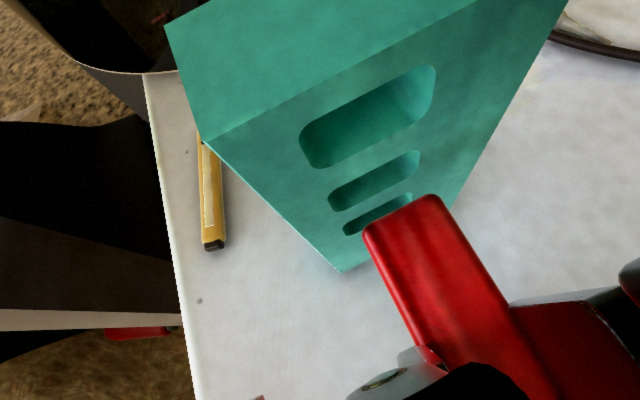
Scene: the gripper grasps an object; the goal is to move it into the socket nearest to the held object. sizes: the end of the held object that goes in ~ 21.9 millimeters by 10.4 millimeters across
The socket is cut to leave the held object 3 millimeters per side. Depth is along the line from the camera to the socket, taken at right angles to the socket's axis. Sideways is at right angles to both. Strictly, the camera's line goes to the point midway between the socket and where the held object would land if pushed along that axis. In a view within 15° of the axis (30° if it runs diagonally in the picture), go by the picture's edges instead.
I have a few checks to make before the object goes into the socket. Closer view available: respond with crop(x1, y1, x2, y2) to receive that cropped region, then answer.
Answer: crop(270, 60, 610, 400)
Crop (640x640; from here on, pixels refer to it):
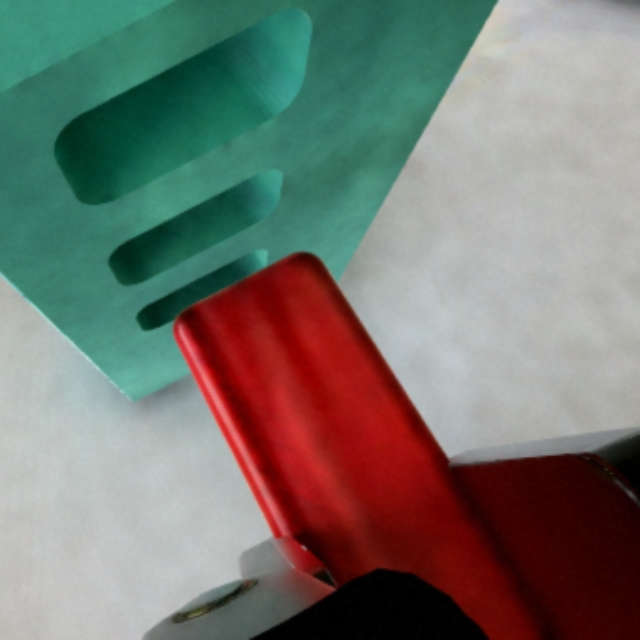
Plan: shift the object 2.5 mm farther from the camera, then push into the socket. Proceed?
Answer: No. Tilt the object's rear end 8° closer to the camera, pivoting on its leading end. Turn it 2° clockwise, as seen from its rear end. Then make that move, and push it straight in.
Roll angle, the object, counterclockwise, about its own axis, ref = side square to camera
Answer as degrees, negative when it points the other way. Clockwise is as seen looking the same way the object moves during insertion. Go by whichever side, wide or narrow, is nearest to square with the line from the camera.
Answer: -8
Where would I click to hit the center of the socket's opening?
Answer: [197, 231]
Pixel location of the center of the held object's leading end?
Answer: [236, 284]
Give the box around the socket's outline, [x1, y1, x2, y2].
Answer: [103, 158, 287, 292]
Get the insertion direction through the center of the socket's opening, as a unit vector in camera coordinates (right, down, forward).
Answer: [-0.41, -0.81, 0.42]
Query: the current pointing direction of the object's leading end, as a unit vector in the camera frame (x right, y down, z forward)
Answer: [-0.43, -0.85, 0.30]
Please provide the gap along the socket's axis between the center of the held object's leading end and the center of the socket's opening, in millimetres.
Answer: 10.7
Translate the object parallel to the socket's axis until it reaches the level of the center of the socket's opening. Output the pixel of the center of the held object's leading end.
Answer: [197, 223]
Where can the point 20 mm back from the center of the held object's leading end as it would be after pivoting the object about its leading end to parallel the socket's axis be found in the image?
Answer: [323, 422]
